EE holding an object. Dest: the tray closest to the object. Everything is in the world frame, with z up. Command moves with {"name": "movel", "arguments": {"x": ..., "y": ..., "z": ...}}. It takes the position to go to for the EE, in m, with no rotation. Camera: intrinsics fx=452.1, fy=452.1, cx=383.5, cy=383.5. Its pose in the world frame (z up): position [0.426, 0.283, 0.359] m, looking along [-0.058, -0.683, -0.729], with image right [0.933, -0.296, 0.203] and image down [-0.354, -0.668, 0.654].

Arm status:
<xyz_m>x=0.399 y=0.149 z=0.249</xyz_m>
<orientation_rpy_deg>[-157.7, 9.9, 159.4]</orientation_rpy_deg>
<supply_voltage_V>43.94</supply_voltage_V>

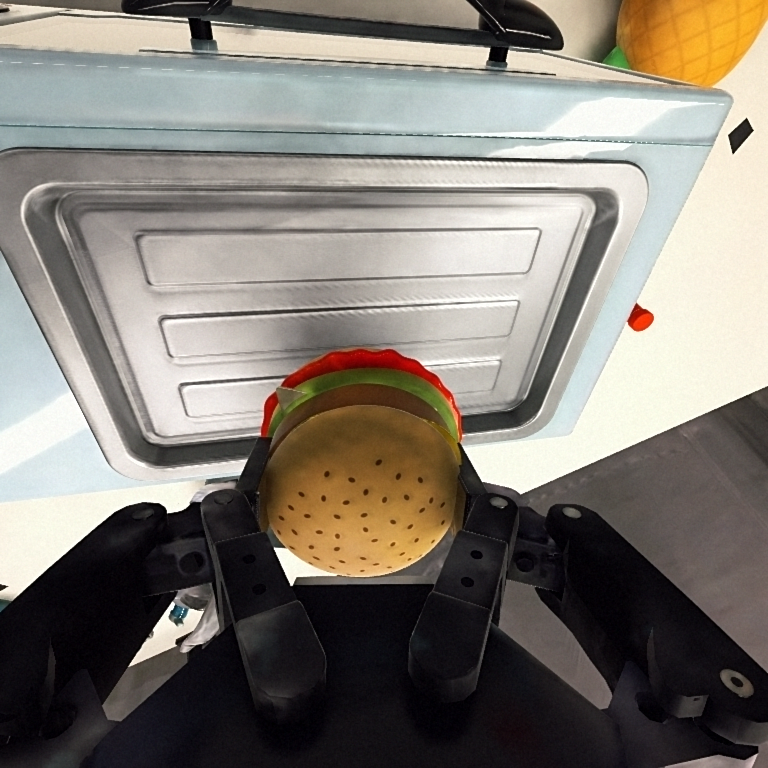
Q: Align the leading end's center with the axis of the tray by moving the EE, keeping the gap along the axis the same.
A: {"name": "movel", "arguments": {"x": 0.409, "y": 0.167, "z": 0.249}}
